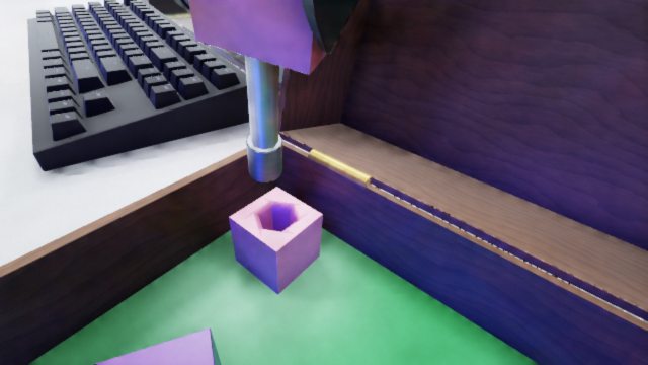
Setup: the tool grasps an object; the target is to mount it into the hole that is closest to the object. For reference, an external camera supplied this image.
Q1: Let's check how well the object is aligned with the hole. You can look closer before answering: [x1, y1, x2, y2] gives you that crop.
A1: [150, 0, 410, 260]
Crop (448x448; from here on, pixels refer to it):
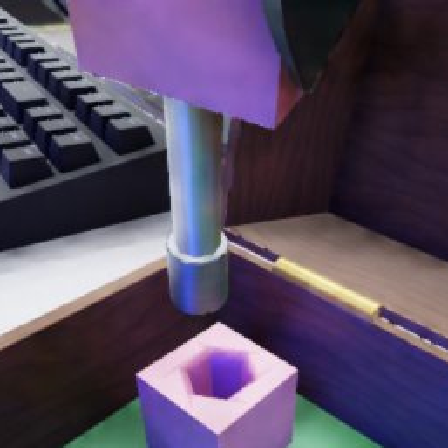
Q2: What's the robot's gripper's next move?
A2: Tilt the object's top 11° away from the viewer, pivoting on its leading end. Move the object 3.2 mm to the right and 0.6 mm toward the viewer. Then push it straight in.
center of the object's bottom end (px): (199, 294)
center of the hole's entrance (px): (218, 371)
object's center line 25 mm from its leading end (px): (196, 192)
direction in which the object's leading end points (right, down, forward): [-0.12, 0.66, 0.74]
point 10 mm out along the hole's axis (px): (216, 337)
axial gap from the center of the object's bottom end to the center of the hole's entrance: 21.1 mm
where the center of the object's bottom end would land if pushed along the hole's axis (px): (203, 371)
